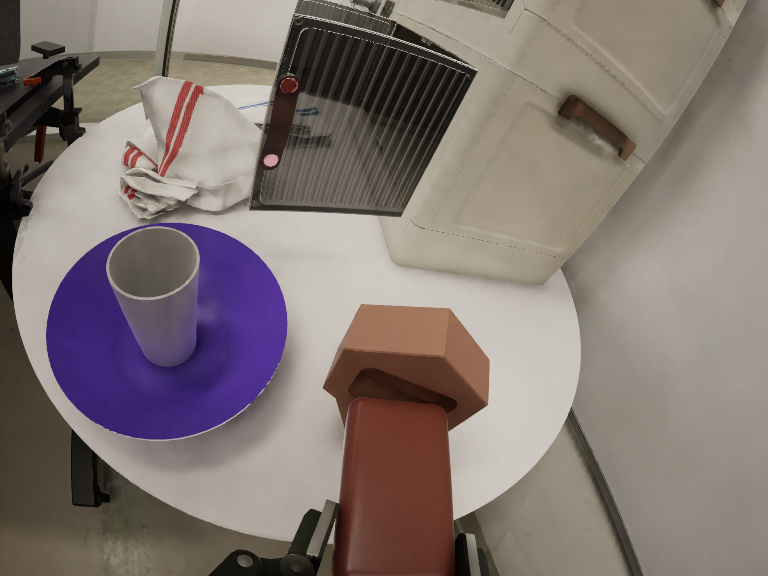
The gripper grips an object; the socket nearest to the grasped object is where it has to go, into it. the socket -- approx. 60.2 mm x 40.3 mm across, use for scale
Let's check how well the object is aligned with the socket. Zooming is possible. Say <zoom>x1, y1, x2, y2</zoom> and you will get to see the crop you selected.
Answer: <zoom>230, 216, 590, 576</zoom>
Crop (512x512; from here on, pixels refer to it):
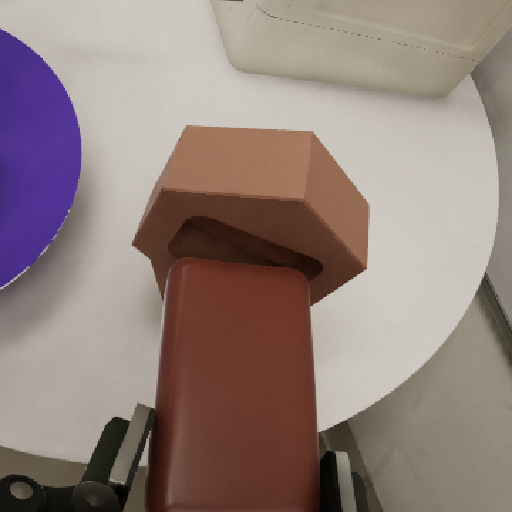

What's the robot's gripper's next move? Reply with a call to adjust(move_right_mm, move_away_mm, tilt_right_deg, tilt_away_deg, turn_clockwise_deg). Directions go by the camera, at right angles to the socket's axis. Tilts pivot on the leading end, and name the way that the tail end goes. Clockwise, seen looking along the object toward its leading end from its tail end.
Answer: adjust(1.9, -1.9, -10, 1, 12)

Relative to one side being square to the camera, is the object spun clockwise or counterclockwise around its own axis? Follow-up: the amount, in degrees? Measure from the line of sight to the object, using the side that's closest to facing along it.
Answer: 11° clockwise

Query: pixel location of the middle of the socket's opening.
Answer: (243, 260)

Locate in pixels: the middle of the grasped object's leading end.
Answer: (235, 277)

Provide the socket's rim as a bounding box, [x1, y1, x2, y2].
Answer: [162, 209, 331, 299]

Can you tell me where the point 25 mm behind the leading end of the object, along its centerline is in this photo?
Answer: (233, 333)

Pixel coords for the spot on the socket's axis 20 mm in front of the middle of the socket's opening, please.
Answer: (233, 302)

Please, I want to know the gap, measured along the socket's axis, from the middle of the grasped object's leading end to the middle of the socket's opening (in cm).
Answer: 0.76

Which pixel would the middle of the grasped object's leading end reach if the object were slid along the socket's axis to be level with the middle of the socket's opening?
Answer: (238, 261)
